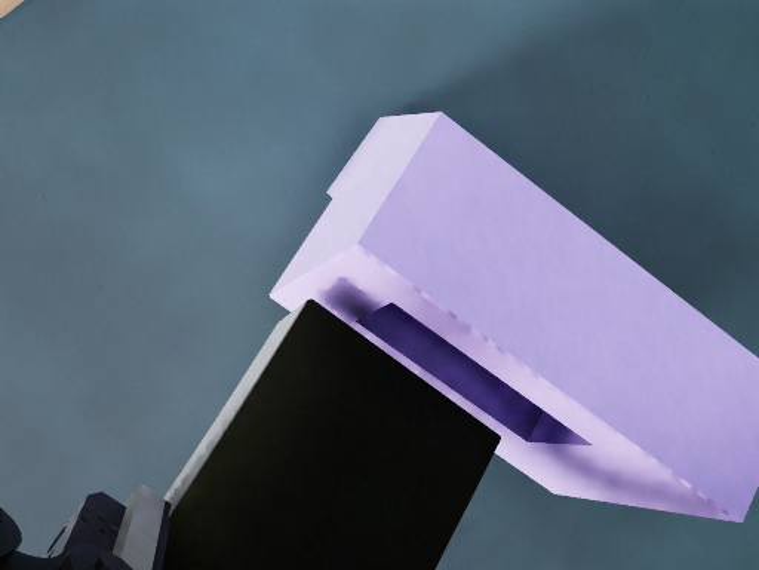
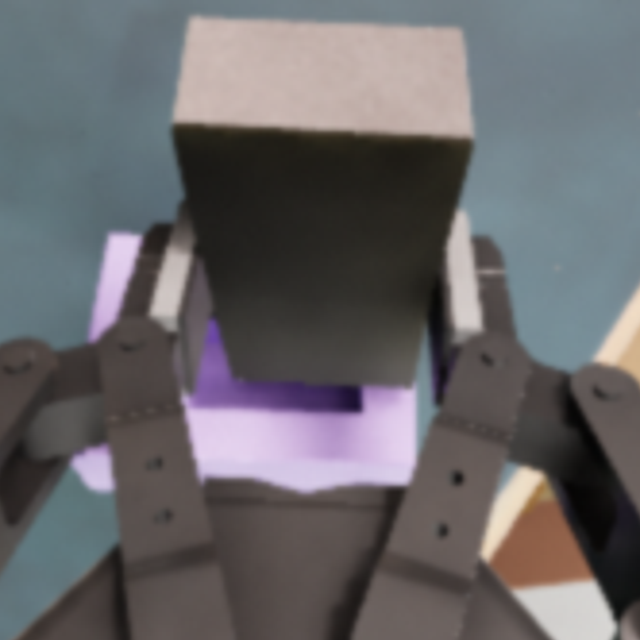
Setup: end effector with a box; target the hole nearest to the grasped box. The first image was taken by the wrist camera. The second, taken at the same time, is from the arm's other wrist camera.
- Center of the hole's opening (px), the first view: (466, 378)
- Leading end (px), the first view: (384, 374)
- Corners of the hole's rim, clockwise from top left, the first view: (349, 317), (392, 302), (593, 445), (527, 442)
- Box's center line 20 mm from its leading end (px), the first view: (334, 458)
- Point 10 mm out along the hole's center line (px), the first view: (442, 420)
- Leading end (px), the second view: (325, 341)
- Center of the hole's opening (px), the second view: (272, 364)
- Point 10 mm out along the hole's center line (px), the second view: (270, 348)
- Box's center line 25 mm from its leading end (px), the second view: (325, 301)
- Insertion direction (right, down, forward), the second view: [0.01, 0.54, 0.84]
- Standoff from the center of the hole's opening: 8.2 mm
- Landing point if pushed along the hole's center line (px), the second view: (325, 354)
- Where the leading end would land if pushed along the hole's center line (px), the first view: (404, 341)
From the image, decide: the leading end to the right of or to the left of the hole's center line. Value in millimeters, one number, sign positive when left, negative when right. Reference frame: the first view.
14.9
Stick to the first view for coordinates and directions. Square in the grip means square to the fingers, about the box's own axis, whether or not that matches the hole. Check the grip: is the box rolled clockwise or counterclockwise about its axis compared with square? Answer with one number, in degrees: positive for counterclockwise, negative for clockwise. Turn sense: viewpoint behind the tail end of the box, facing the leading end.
-1
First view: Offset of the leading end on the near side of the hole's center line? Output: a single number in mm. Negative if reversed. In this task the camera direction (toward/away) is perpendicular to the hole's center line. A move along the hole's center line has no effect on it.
1.1
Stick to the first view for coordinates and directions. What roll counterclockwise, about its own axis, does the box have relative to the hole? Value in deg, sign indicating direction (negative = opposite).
-1
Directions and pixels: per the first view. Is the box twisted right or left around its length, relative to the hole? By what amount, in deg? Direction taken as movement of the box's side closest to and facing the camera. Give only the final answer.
1 degree right
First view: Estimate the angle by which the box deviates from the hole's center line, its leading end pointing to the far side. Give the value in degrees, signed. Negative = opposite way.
4
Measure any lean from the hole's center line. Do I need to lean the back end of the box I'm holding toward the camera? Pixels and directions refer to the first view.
No.
